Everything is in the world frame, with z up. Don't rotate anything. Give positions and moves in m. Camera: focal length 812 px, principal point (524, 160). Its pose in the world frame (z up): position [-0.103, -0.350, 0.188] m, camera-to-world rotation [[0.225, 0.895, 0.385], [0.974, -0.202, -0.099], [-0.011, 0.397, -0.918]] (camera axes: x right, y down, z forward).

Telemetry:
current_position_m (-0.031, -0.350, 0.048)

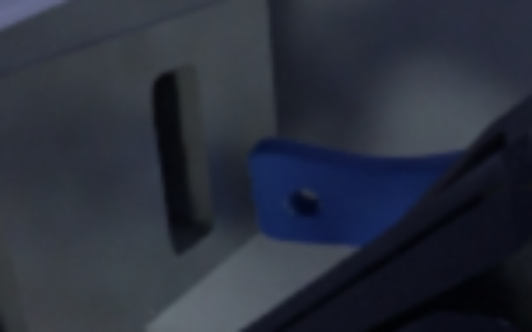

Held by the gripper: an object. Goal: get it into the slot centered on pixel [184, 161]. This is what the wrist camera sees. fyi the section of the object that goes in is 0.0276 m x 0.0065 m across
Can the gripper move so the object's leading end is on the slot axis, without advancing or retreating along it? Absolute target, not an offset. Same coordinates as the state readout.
(-0.044, -0.351, 0.065)
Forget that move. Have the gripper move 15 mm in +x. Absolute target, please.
(-0.016, -0.350, 0.048)
